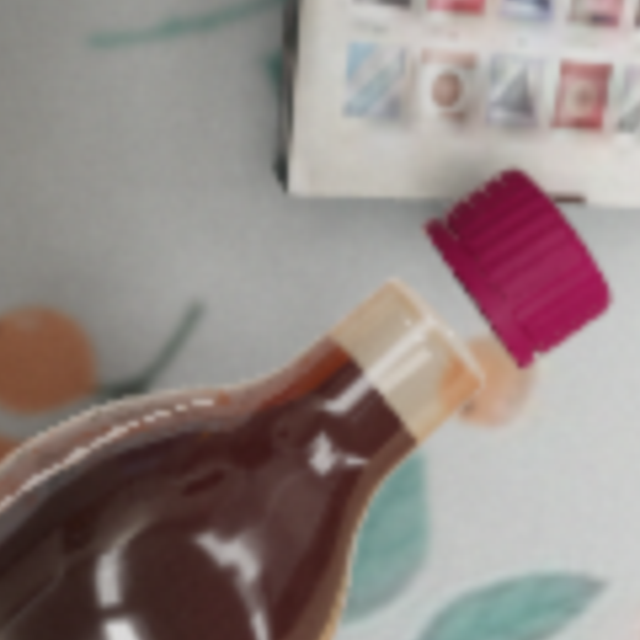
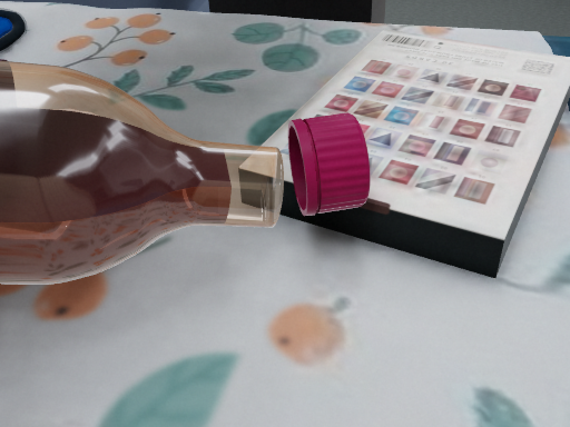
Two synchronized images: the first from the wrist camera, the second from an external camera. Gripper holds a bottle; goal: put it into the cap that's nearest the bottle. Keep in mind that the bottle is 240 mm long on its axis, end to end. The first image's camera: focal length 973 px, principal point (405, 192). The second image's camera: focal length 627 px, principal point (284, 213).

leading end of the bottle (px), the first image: (436, 331)
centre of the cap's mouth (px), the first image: (471, 296)
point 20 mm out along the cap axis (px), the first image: (378, 363)
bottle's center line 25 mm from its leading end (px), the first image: (332, 427)
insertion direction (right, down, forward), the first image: [0.82, -0.58, 0.02]
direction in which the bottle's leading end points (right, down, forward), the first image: [0.73, -0.63, 0.25]
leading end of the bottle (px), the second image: (273, 187)
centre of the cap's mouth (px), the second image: (297, 168)
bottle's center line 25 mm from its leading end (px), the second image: (193, 183)
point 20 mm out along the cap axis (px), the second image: (235, 178)
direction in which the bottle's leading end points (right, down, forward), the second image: [0.96, 0.04, 0.27]
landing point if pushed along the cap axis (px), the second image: (300, 183)
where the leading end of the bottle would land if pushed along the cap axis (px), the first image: (475, 303)

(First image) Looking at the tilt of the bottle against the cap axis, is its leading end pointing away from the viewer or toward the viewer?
away

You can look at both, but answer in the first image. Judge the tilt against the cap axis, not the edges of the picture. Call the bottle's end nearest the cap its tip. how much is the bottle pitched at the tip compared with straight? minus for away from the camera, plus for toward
-13°

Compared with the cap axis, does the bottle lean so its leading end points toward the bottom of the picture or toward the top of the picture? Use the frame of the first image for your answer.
up

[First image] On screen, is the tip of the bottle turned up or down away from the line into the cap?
up

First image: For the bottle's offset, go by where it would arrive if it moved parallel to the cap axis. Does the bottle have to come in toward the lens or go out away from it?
in

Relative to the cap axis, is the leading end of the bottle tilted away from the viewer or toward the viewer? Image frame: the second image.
away

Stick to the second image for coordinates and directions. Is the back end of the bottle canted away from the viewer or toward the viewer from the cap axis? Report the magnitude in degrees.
8° toward
